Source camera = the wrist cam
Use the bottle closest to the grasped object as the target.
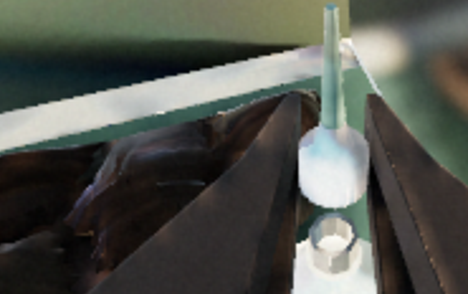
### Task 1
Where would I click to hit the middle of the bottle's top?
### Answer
(333, 234)

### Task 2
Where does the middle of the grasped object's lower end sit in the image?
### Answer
(333, 178)

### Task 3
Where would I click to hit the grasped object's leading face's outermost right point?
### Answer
(369, 178)

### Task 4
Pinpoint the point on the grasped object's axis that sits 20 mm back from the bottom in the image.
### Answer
(332, 115)

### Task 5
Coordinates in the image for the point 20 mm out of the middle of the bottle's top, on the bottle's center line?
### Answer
(333, 180)

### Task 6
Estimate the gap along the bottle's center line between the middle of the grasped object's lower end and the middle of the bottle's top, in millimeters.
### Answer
17.4

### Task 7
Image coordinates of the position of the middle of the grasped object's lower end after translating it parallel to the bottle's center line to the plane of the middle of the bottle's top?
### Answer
(334, 224)

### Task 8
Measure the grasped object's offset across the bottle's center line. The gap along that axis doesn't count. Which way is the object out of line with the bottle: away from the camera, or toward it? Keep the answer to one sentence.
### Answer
It is out of line away from the camera.
